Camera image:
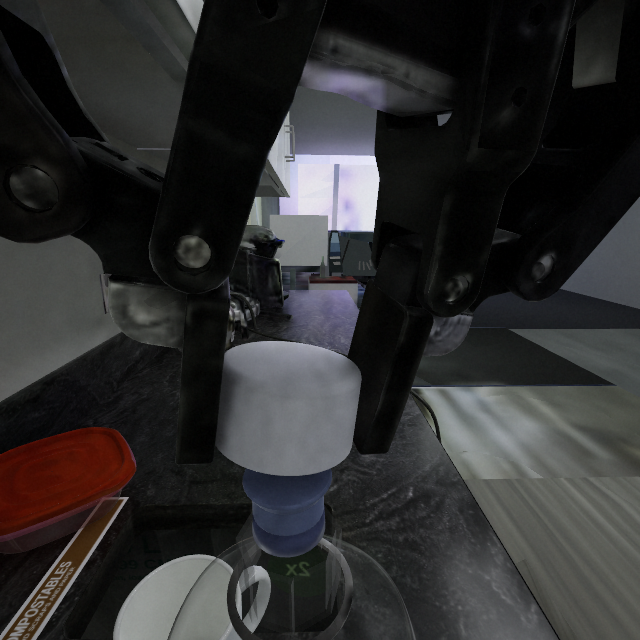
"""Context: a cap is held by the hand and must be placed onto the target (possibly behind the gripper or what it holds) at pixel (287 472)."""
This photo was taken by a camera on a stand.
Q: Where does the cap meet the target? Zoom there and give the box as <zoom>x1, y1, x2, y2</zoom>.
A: <zoom>150, 300, 420, 570</zoom>
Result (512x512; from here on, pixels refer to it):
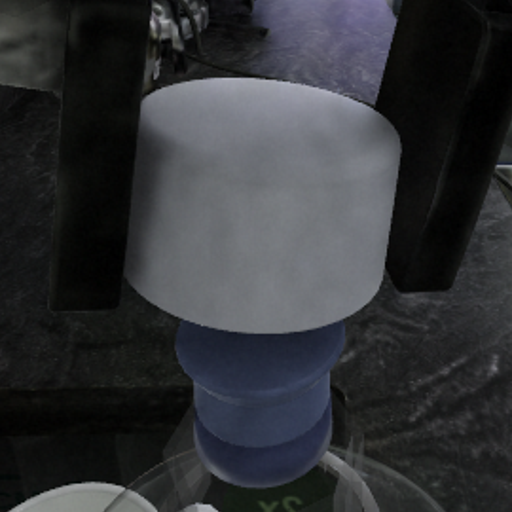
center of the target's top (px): (261,326)
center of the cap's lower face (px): (253,251)
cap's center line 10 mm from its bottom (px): (262,175)
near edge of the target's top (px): (262,390)
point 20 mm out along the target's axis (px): (258,177)
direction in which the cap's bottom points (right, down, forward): [-0.13, 0.97, 0.20]
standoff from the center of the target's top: 9.0 mm
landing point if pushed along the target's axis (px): (254,315)
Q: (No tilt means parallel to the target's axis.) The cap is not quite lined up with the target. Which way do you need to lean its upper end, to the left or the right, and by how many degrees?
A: To the left, 7°
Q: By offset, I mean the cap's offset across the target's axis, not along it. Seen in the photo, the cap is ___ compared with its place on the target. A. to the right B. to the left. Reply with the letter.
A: B
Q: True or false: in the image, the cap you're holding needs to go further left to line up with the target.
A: False
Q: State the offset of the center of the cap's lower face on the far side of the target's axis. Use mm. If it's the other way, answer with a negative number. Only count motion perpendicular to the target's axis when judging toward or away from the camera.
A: 2.2
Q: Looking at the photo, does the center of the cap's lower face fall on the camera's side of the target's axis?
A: no
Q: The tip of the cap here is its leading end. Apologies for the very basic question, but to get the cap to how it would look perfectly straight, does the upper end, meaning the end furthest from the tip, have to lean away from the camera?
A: No
